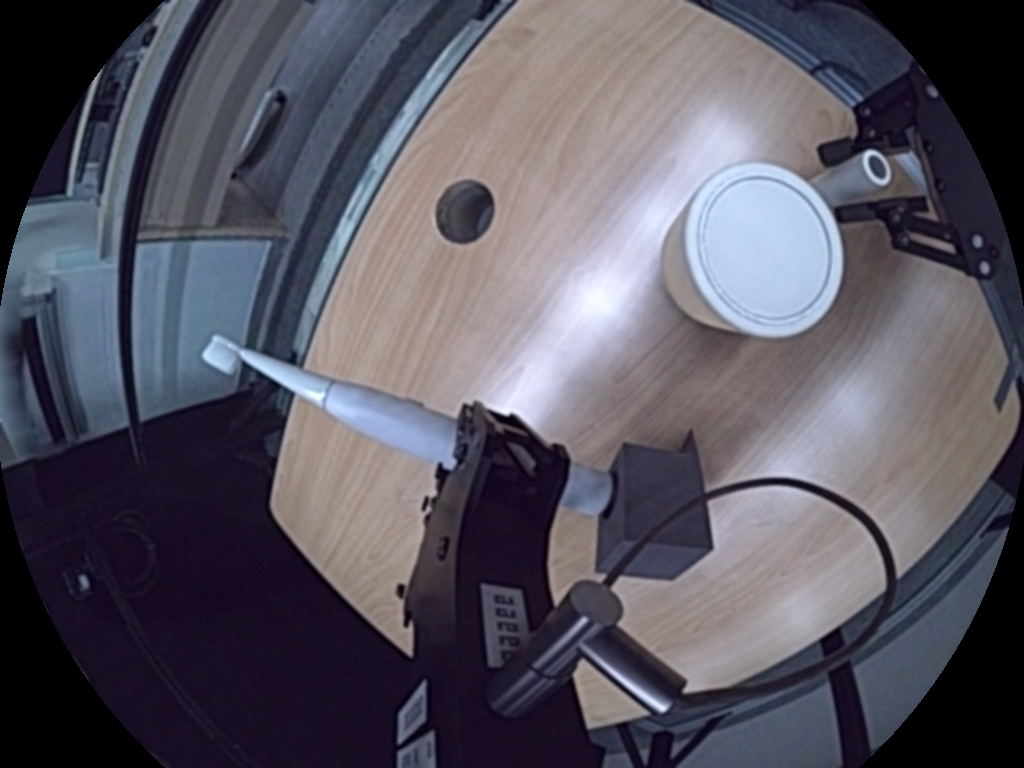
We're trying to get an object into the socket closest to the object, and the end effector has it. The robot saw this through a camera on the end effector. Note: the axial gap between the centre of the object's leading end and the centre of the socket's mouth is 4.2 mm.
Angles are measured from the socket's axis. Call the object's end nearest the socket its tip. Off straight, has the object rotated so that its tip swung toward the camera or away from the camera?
Away from the camera

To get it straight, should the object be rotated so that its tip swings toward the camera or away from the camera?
Toward the camera

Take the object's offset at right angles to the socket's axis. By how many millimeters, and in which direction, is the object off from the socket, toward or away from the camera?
3.9 mm away from the camera

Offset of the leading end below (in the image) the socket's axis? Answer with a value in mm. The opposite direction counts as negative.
0.2

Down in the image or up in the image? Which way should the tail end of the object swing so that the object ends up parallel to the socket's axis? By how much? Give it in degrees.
down, 6°

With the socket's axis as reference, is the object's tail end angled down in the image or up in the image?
up
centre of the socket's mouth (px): x=610, y=495
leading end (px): x=600, y=493
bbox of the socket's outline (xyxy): [602, 470, 618, 520]
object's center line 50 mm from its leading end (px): x=512, y=465
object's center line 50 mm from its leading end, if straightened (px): x=507, y=475
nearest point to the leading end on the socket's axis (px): x=602, y=493
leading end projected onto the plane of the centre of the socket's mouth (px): x=608, y=495
